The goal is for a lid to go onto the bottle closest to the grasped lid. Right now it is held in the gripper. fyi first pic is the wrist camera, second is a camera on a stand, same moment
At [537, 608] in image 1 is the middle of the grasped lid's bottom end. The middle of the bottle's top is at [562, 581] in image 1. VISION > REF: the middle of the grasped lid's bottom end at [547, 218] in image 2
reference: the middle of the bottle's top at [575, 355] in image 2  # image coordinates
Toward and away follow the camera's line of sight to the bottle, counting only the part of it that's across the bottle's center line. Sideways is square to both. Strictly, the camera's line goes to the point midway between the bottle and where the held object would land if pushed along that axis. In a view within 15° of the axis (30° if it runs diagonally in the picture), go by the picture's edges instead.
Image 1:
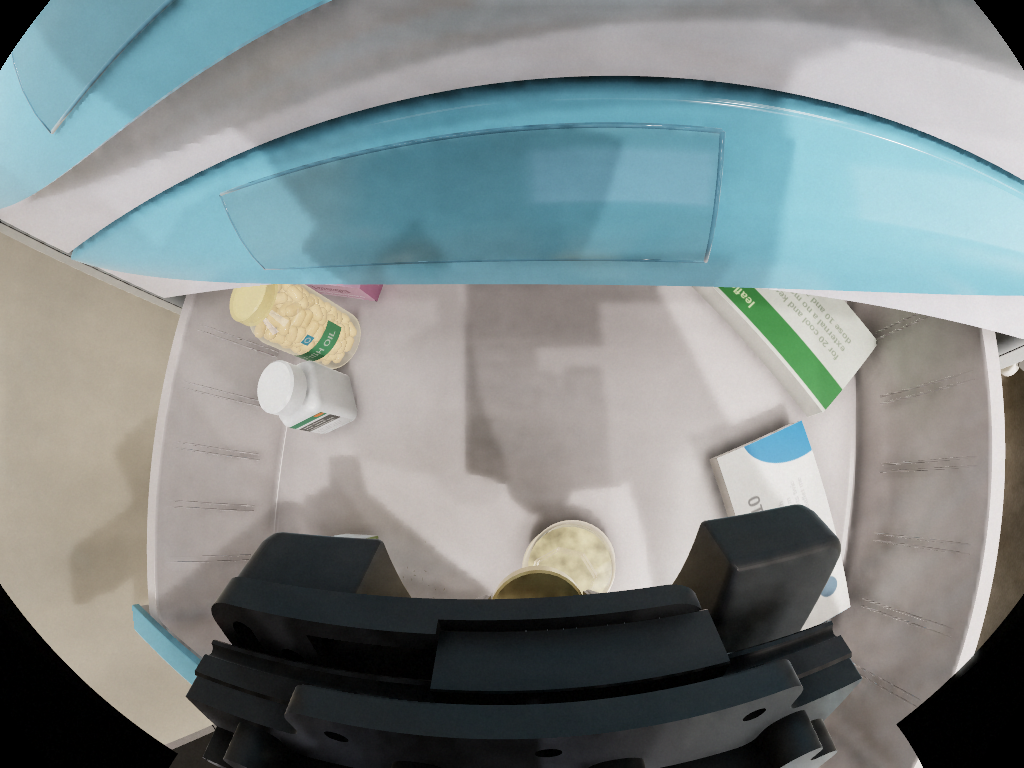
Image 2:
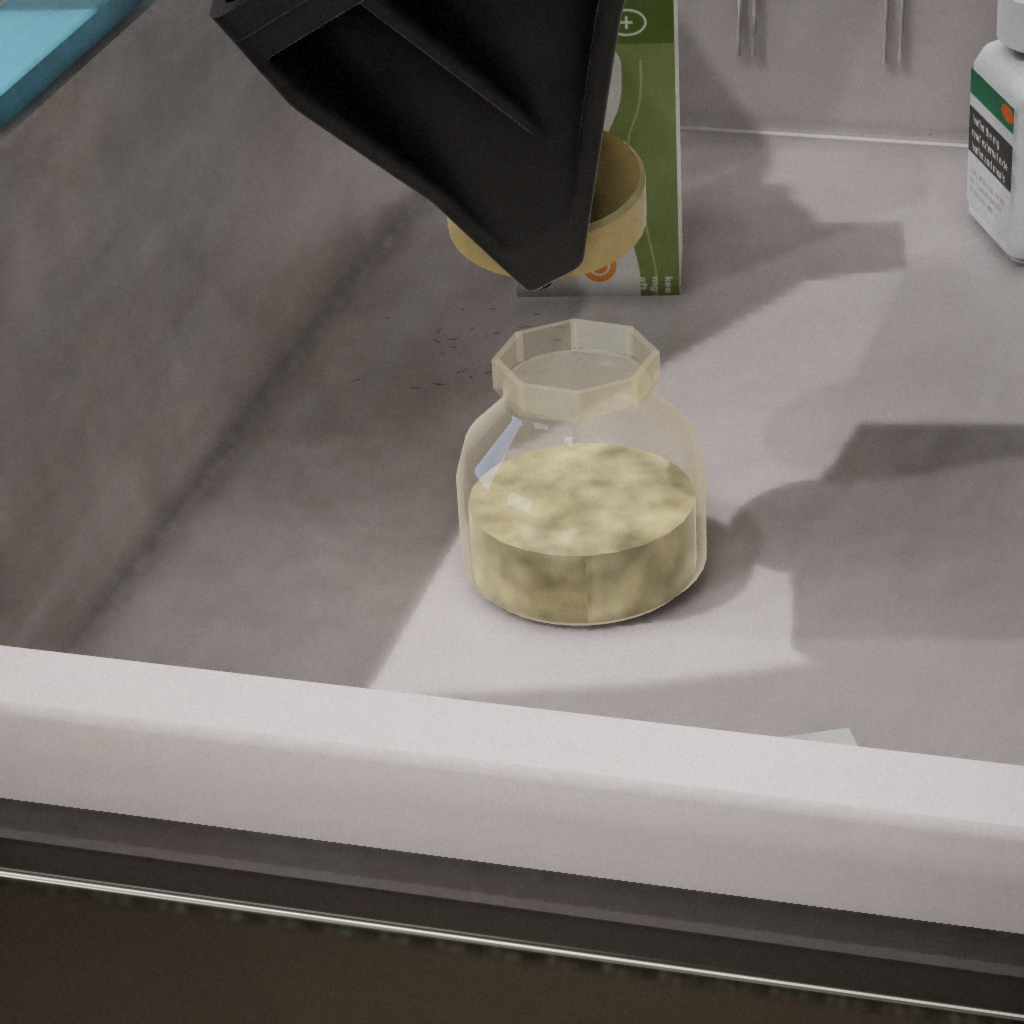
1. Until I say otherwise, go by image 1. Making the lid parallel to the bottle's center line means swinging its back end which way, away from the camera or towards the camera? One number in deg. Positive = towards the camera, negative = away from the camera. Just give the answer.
-7
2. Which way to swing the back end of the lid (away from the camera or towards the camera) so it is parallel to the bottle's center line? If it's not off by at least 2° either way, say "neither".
Away
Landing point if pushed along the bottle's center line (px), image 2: [552, 338]
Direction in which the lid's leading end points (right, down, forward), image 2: [0.05, 0.74, 0.67]
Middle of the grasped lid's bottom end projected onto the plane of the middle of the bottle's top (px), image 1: [547, 592]
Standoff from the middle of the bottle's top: 25 mm
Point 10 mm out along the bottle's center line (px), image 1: [559, 587]
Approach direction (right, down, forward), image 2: [0.05, 0.86, 0.50]
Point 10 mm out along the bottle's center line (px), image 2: [573, 307]
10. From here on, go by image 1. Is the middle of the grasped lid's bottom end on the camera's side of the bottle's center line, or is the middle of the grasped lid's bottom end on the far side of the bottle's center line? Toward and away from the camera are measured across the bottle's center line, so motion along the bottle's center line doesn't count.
Far side
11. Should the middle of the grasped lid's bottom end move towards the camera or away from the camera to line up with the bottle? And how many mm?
Towards, 8 mm
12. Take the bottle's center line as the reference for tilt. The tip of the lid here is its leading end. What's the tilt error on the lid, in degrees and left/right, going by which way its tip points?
10° left
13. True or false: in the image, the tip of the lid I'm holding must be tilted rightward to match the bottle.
True
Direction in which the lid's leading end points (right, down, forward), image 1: [0.03, 0.24, 0.97]
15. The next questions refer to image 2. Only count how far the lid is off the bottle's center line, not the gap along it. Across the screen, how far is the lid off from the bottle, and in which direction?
4 mm to the left
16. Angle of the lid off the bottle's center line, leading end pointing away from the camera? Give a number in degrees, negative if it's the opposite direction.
12
